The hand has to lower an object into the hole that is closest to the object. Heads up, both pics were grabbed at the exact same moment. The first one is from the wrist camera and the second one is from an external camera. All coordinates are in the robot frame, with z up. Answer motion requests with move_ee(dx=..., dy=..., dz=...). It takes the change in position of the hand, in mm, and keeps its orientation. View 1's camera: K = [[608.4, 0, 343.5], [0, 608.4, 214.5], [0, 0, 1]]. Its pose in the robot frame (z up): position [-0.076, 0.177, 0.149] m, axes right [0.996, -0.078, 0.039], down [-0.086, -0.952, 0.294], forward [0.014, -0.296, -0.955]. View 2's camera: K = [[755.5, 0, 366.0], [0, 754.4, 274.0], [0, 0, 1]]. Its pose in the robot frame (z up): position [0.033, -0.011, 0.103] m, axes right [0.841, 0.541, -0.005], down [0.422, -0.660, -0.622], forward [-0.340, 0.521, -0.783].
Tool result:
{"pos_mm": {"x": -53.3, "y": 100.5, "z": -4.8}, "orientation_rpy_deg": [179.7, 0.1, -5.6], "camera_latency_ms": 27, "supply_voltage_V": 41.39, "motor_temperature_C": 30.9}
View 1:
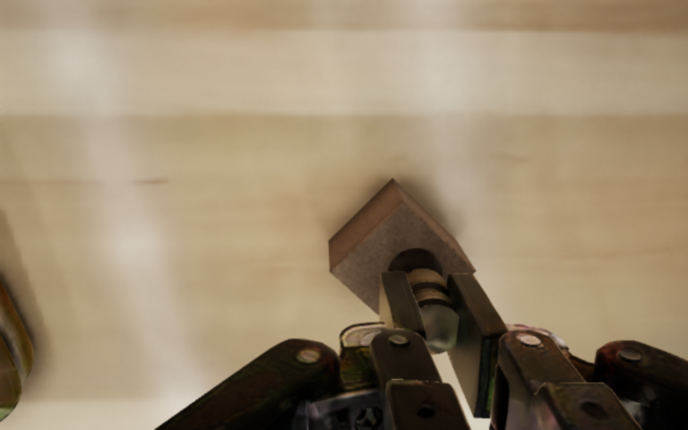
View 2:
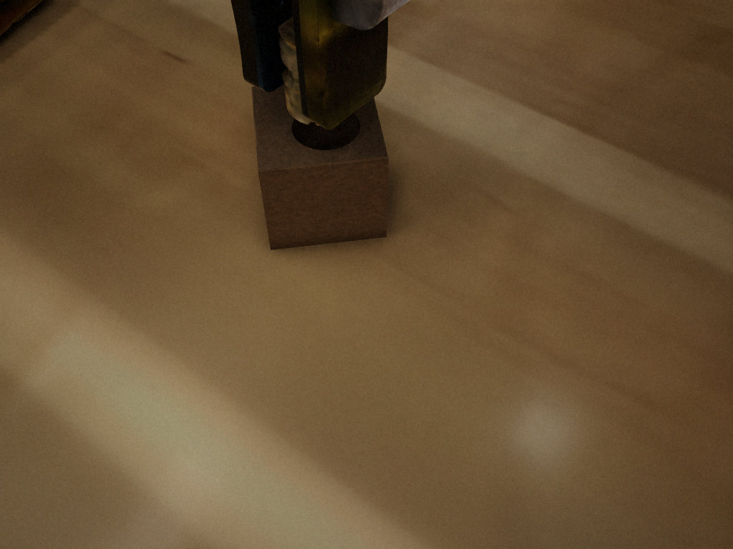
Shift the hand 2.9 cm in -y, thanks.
move_ee(dx=0.0, dy=-29.0, dz=0.0)

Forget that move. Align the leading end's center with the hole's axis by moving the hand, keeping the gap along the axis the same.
move_ee(dx=-0.2, dy=2.1, dz=0.0)
